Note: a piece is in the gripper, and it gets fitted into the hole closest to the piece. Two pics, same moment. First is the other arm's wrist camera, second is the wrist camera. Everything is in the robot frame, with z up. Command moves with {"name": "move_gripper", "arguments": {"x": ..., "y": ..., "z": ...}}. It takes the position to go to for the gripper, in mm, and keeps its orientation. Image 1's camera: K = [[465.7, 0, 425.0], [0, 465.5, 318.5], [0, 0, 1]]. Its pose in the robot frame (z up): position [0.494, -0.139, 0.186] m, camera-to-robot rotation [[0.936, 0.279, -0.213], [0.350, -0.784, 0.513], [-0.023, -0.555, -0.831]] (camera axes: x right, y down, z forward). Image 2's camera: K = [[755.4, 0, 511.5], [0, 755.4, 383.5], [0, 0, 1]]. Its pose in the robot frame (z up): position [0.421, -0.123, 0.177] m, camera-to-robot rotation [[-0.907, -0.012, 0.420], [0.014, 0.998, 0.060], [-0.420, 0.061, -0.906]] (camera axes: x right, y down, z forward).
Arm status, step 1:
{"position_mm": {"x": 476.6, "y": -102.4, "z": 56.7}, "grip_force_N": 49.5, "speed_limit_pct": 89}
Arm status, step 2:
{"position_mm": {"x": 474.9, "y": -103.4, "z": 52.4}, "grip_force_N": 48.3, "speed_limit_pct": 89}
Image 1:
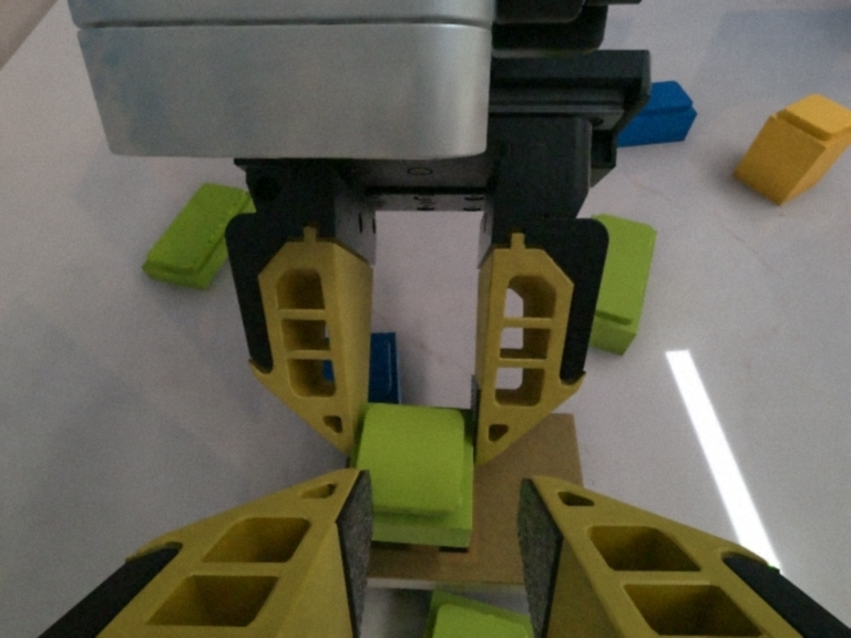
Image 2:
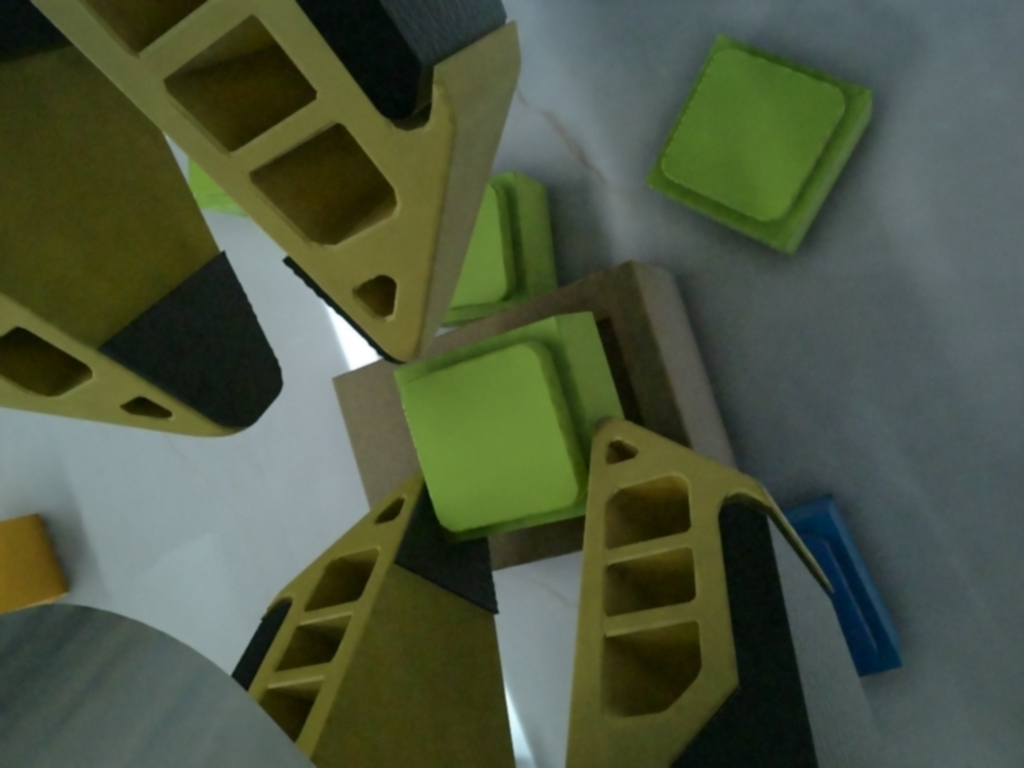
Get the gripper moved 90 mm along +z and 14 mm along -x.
{"name": "move_gripper", "arguments": {"x": 460.9, "y": -103.4, "z": 142.4}}
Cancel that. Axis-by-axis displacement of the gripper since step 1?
{"x": -1.7, "y": -1.0, "z": -4.3}
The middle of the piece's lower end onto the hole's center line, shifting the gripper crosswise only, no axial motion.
{"name": "move_gripper", "arguments": {"x": 475.0, "y": -103.4, "z": 52.4}}
